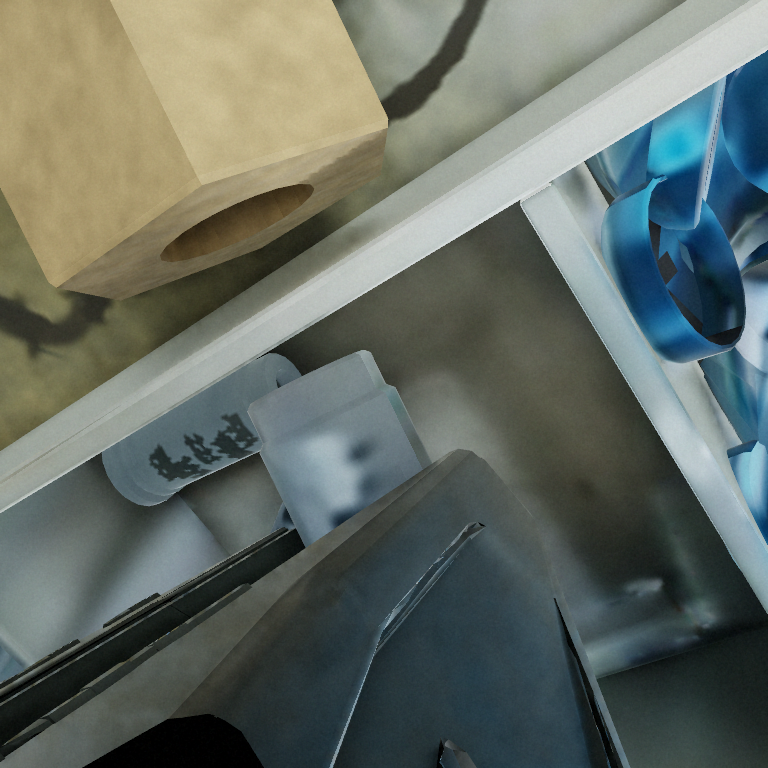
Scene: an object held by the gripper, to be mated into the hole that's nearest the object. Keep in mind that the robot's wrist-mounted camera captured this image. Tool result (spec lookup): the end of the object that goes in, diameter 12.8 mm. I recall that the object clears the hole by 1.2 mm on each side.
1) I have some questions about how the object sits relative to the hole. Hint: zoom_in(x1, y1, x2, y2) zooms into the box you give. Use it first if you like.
zoom_in(0, 110, 470, 580)
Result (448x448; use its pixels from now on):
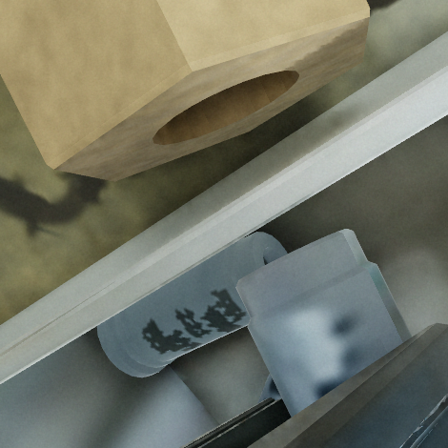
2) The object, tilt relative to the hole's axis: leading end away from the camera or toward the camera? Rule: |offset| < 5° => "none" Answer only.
none
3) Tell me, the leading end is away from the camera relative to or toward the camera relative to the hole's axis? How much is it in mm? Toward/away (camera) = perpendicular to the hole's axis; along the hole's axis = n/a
Toward, 5 mm
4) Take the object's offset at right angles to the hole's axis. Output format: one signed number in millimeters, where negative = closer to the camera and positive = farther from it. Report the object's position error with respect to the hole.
-5
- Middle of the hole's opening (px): (227, 108)
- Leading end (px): (292, 255)
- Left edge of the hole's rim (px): (153, 143)
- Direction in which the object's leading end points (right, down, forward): [-0.44, -0.90, 0.00]
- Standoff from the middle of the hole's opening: 15 mm
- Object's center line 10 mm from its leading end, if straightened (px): (342, 354)
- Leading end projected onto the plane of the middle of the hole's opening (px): (216, 101)
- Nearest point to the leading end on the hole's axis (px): (297, 252)
